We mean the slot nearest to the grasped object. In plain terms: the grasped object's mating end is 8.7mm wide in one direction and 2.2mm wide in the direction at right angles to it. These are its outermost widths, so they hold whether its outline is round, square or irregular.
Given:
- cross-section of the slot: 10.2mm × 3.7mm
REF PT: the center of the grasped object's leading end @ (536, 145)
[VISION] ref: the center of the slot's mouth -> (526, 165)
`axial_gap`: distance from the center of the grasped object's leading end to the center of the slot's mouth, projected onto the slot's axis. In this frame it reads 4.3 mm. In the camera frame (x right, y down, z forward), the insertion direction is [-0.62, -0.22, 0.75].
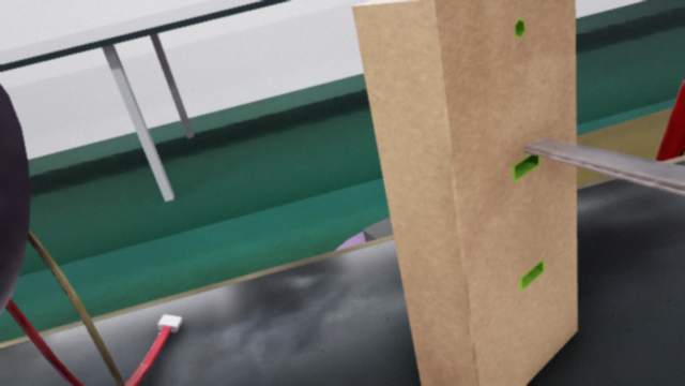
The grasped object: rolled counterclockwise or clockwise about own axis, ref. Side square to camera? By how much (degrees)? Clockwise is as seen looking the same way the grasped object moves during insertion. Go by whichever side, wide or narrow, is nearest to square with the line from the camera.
20° counterclockwise
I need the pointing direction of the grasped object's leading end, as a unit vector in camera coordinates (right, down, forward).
[-0.47, -0.27, 0.84]
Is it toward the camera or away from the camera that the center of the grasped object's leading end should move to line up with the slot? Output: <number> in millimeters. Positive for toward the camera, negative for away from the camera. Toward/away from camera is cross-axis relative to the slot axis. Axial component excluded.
-5.2
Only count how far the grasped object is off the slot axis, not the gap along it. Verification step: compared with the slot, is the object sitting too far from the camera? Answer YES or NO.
NO
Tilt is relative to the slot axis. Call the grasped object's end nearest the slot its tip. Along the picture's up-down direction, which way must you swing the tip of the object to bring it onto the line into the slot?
Downward
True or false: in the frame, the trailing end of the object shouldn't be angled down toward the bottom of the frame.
True
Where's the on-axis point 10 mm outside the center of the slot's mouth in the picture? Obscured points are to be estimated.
(564, 172)
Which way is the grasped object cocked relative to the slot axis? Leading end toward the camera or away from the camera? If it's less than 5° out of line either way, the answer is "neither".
away
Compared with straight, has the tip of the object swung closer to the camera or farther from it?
farther
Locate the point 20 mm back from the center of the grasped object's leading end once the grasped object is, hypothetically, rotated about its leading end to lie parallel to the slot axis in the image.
(624, 159)
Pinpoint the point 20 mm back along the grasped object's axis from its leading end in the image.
(613, 164)
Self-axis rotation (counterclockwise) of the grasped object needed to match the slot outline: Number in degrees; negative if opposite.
9
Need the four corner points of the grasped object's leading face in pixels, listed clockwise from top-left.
(523, 144), (549, 137), (548, 146), (523, 152)
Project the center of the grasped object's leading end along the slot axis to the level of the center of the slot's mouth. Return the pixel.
(520, 142)
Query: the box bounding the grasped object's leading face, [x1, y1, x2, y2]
[523, 137, 549, 152]
